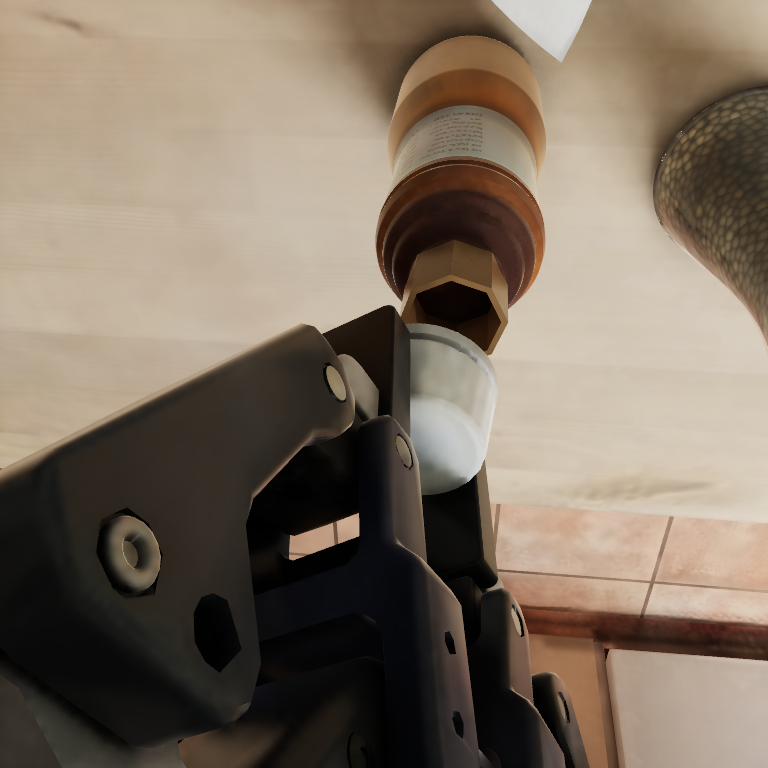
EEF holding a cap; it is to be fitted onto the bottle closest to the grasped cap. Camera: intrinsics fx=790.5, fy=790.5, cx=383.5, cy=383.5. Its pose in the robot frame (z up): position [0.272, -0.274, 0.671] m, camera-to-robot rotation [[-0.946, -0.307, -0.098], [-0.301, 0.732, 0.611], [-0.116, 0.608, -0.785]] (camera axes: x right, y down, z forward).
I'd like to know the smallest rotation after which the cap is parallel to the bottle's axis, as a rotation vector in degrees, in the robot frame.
[4, -2, 0]

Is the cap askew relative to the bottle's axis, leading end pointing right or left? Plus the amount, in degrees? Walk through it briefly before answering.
Leading end at x=424, y=381
10 mm back along its center line: x=417, y=414
If it were straight, that would be at x=420, y=412
The difference has a component of 2.8 px left
At about 5.13 px/mm, that's 2.8 / 5.13 = 0.5 mm
Its back end leans asin(0.5 / 10) = 3° that way, so its leading end points right
Answer: Right, 3°

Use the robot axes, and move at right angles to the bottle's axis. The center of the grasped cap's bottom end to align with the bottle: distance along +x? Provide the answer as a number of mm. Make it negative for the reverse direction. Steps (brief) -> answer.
Move right ≈ 4.7 mm, along [-0.97, -0.26, 0.00]
Move farther from the camera ≈ -0.4 mm, along [-0.26, 0.97, 0.00]
x: 4.7 × -0.97 + -0.4 × -0.26 = -4.5 mm
Answer: -4.5

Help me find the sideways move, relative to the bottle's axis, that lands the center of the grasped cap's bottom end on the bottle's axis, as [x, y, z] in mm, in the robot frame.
[-4.5, -1.6, 0.0]

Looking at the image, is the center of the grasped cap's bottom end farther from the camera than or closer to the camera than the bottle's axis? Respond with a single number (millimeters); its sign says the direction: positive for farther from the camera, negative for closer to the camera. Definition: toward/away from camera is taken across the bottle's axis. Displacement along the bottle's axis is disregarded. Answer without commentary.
0.4
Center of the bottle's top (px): x=452, y=322
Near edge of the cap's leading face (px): x=429, y=322
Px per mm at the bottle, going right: 4.4
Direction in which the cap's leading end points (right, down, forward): [0.17, -0.65, 0.74]
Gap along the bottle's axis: 22.4 mm
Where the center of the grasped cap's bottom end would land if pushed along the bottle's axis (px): x=431, y=321
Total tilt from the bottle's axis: 5°
